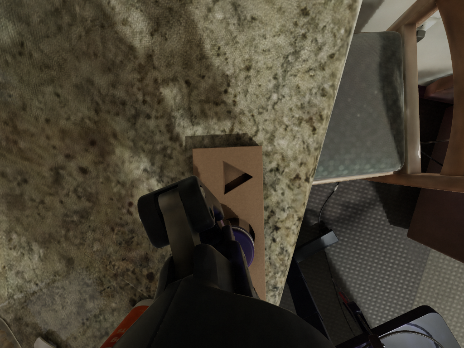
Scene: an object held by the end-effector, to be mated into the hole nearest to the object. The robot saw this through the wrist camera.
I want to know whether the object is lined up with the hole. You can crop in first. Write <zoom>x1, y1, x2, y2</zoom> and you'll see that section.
<zoom>190, 200, 290, 300</zoom>
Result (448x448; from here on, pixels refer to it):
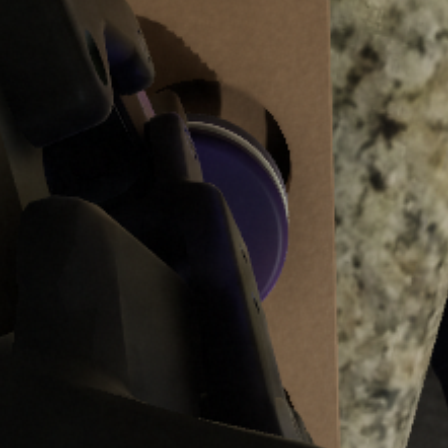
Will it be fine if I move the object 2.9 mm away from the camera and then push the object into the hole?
Not yet. That move goes the wrong way. Move the object 2.9 mm towards the camera. Then push it straight in.
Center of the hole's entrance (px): [202, 167]
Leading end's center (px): [193, 205]
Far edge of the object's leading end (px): [171, 294]
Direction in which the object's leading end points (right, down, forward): [0.10, -0.03, 0.99]
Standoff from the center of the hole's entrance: 14.2 mm
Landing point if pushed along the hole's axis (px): [199, 179]
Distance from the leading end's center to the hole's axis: 2.9 mm
